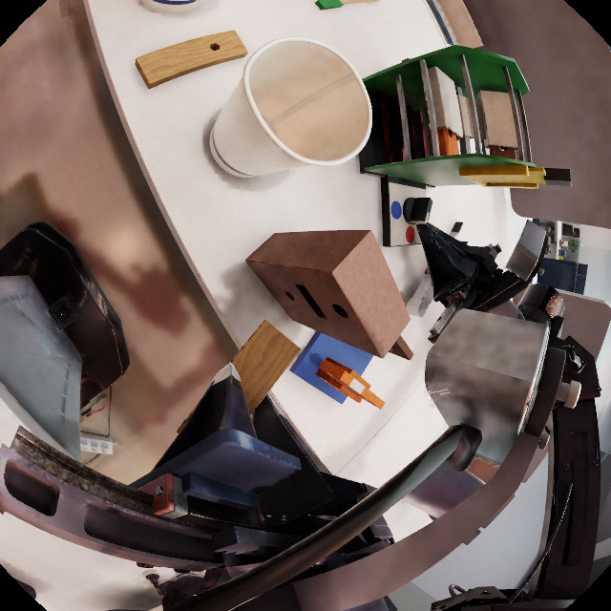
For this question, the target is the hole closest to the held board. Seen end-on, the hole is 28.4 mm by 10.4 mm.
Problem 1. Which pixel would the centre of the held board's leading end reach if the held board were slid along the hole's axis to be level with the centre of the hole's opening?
[311, 302]

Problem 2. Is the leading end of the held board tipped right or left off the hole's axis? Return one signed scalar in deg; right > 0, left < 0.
-4

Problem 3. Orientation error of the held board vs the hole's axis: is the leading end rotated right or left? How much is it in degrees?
left, 4 degrees

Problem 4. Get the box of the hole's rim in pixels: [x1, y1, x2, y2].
[294, 283, 328, 320]

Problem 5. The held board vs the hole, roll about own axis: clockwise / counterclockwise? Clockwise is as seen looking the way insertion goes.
counterclockwise

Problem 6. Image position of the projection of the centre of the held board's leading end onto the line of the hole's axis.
[282, 334]

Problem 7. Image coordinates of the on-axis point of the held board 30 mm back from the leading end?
[249, 376]

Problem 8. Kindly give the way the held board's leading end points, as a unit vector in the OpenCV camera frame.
[0.59, -0.75, 0.29]

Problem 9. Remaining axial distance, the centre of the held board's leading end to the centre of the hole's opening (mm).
25.7 mm

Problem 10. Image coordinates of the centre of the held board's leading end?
[282, 334]

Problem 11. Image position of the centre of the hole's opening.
[311, 302]

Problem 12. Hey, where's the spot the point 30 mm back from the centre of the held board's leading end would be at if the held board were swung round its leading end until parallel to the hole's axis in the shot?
[246, 374]

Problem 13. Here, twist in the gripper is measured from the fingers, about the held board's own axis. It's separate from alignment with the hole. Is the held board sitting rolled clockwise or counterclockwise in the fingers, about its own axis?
counterclockwise
